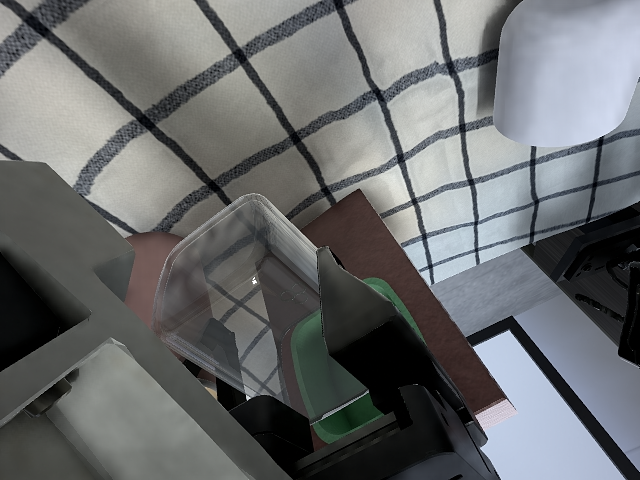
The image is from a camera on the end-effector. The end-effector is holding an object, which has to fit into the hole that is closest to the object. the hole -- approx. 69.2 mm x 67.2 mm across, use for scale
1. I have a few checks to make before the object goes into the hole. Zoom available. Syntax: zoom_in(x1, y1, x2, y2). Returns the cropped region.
zoom_in(190, 130, 540, 480)
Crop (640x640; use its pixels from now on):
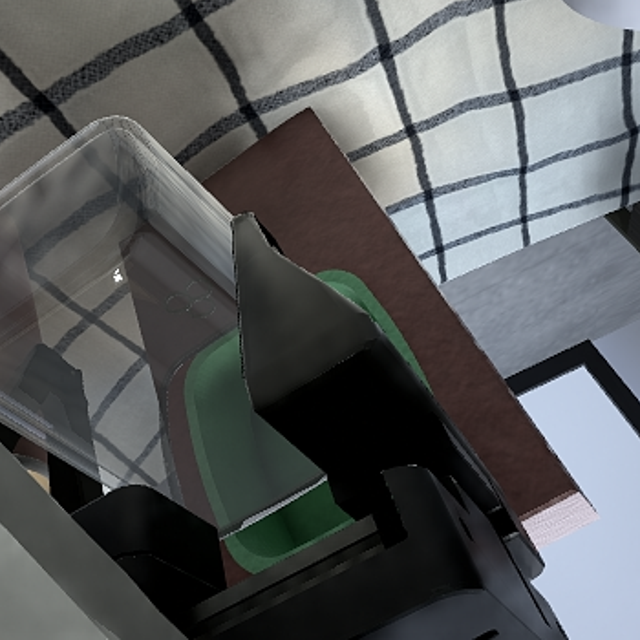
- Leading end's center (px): [253, 403]
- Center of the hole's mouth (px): [298, 407]
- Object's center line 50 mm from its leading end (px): [150, 322]
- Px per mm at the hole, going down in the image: 3.4
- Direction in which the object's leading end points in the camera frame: [0.54, 0.61, 0.59]
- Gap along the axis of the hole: 10 mm
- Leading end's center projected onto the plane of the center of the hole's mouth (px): [269, 410]
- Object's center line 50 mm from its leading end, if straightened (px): [150, 354]

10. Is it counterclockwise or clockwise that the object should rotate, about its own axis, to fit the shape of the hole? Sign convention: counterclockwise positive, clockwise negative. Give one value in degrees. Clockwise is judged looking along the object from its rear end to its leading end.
-1

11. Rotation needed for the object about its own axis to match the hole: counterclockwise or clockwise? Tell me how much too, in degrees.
Clockwise, 1°

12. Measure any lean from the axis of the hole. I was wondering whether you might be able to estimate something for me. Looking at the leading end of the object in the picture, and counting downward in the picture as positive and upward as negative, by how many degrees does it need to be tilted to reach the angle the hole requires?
-8°

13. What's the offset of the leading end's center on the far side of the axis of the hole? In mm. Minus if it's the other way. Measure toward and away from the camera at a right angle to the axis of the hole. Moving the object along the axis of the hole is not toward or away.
9

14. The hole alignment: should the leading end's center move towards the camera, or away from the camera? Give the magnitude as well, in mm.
Towards, 9 mm

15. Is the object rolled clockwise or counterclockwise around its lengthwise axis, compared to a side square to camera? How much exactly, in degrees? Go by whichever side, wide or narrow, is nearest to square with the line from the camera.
Clockwise, 29°

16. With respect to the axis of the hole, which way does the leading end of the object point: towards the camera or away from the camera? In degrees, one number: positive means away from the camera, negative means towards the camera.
-7
